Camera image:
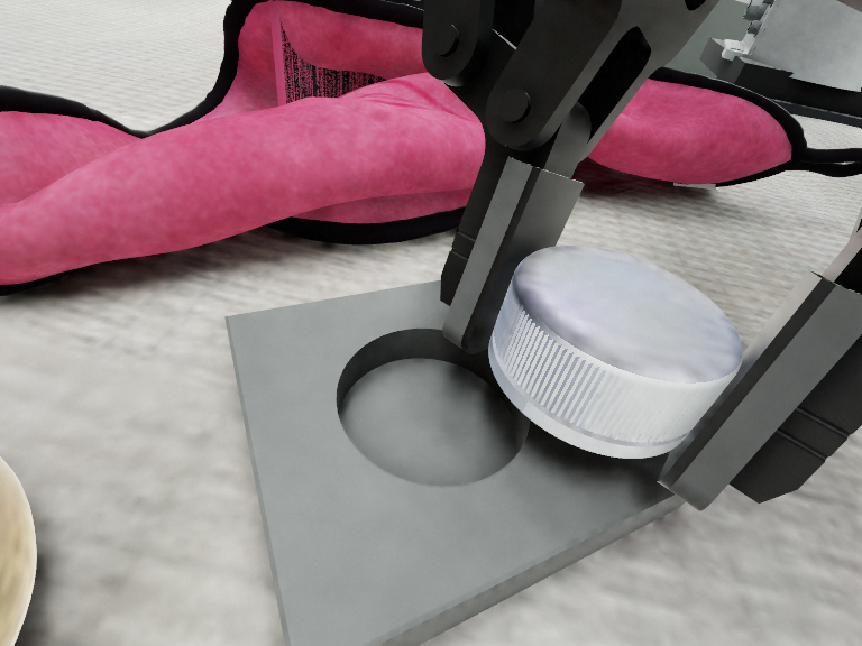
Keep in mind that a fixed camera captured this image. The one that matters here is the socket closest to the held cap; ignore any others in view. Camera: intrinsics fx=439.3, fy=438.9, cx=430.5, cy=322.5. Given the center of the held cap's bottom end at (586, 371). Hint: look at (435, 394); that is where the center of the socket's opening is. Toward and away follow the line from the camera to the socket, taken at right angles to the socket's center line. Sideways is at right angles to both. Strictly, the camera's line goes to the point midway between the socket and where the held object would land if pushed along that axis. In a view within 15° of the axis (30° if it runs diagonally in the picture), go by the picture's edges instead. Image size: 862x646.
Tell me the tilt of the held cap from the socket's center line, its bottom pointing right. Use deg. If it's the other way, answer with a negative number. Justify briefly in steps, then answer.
Bottom at (586, 371)
10 mm back along its center line: (607, 333)
If it were straight, that would be at (606, 335)
The difference has a component of 0.1 px right
At about 5.77 px/mm, that's 0.1 / 5.77 = 0.0 mm
Its back end leans asin(0.0 / 10) = 0° that way
=> 0

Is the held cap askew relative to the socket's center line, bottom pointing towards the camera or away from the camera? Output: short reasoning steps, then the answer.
If it were straight, the held cap would be seen about 49° from end-on
It's seen about 53° from end-on
Its back end leans 53 - 49 = 4° away from the camera, so its bottom points towards the camera
=> towards

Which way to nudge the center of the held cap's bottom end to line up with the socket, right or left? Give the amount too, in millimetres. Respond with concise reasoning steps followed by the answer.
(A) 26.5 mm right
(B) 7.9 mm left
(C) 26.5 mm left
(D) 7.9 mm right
Bottom at (586, 371), socket at (435, 394)
Gap along the axis ≈ 12.0 mm
Pushed straight in, it lands at (565, 408)
Its miss has a component of 126.9 px right
Scale that way ≈ 4.78 px/mm
Offset = 126.9 / 4.78 = 26.5 mm
=> C

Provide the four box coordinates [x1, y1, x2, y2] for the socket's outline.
[336, 328, 529, 485]

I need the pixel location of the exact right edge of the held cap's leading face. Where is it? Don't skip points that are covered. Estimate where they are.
(690, 412)

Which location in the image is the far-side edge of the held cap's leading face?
(596, 318)

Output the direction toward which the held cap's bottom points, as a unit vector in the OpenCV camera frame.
[-0.16, 0.77, 0.62]

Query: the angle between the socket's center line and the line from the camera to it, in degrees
39°
